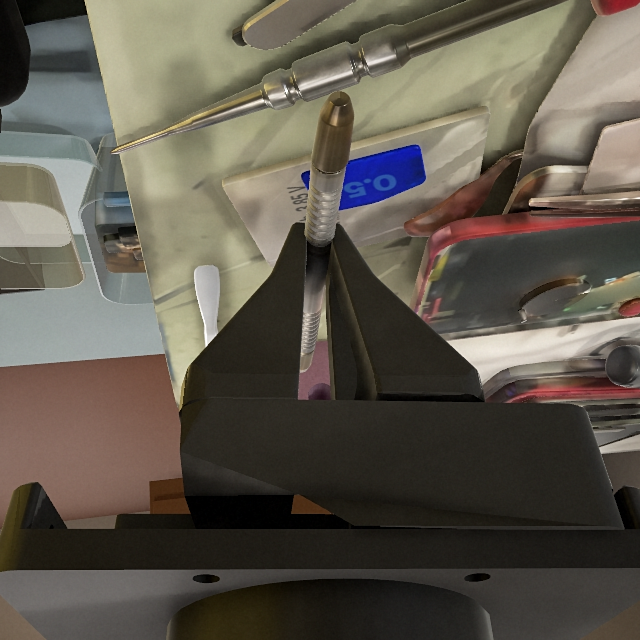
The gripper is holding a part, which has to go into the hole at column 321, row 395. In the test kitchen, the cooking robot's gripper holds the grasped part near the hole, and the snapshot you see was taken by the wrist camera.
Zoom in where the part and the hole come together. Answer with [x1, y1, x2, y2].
[230, 310, 370, 450]
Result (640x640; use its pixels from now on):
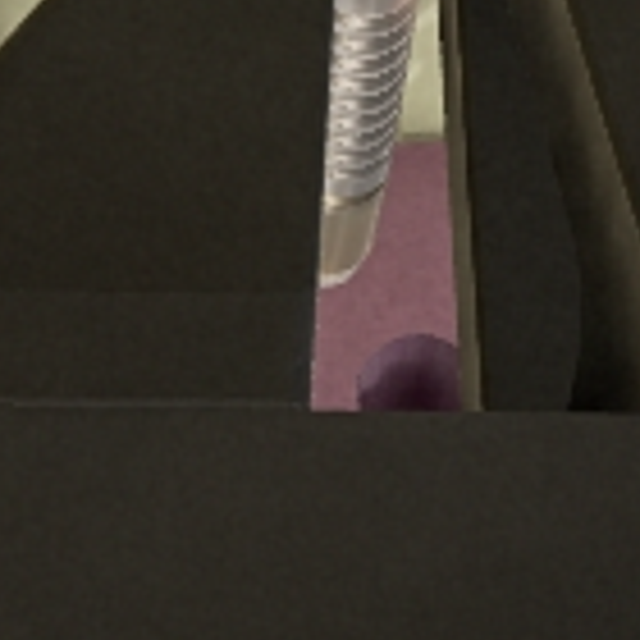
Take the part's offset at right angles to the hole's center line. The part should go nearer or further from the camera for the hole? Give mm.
Further, 5.1 mm.
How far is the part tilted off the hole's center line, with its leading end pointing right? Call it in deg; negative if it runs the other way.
-1
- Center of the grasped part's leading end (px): [324, 256]
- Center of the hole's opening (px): [417, 390]
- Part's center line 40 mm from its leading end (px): [354, 49]
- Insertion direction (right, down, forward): [-0.07, 0.44, 0.89]
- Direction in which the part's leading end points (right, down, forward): [-0.08, 0.44, 0.90]
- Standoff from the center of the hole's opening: 42.5 mm
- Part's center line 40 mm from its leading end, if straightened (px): [348, 45]
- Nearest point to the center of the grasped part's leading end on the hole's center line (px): [453, 221]
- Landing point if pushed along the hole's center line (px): [305, 421]
